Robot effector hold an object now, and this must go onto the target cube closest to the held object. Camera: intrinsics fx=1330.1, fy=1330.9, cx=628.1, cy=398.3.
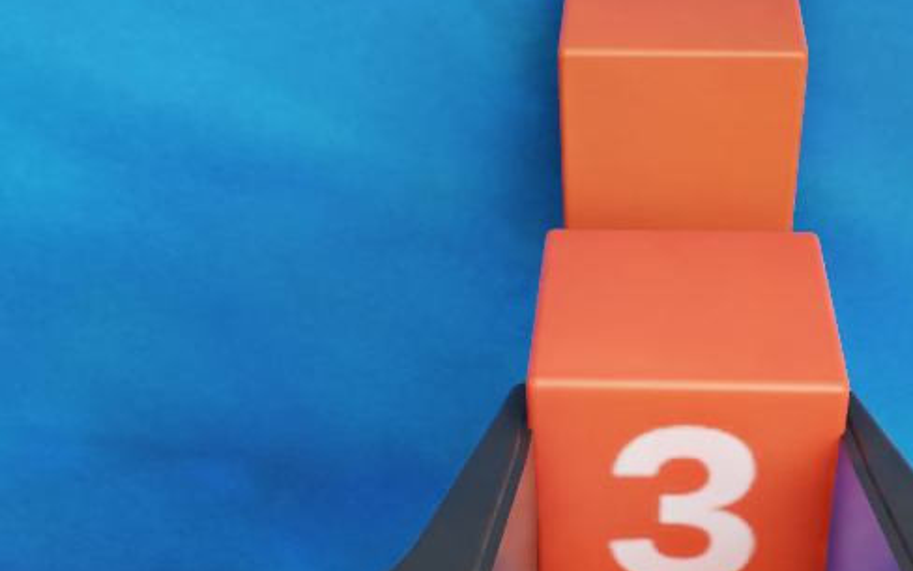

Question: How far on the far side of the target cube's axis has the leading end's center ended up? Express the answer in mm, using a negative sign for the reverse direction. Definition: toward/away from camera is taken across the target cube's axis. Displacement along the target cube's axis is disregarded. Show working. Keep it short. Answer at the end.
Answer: Leading end at (678, 341), target cube at (679, 161)
Gap along the axis ≈ 24.5 mm
Pushed straight on, it lands at (676, 223)
Its miss has a component of 62.0 px farther from the camera
Scale that way ≈ 6.74 px/mm
Offset = 62.0 / 6.74 = 9.2 mm
So: 9.2
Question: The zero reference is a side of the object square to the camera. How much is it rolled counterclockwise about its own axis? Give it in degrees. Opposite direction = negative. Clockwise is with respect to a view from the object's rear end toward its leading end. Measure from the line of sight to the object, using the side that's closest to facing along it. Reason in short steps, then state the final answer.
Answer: Across its leading end, its midline runs from (549, 340) to (807, 343)
Square to the camera, that would run from (550, 345) to (807, 337)
So it's rolled about 3° clockwise
So: -3
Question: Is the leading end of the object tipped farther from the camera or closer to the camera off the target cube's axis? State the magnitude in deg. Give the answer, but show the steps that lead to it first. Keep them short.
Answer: If it were straight, the object would be seen about 38° from end-on
It's seen about 33° from end-on
Its rear end leans 38 - 33 = 5° closer to the camera, so its leading end points farther from the camera
So: 5° farther
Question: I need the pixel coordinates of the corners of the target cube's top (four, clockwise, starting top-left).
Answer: (555, 48), (810, 51), (790, 261), (563, 259)
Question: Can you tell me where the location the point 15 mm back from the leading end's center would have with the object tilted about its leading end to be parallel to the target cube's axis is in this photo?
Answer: (679, 429)
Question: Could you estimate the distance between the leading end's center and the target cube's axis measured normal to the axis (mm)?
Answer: 9.2
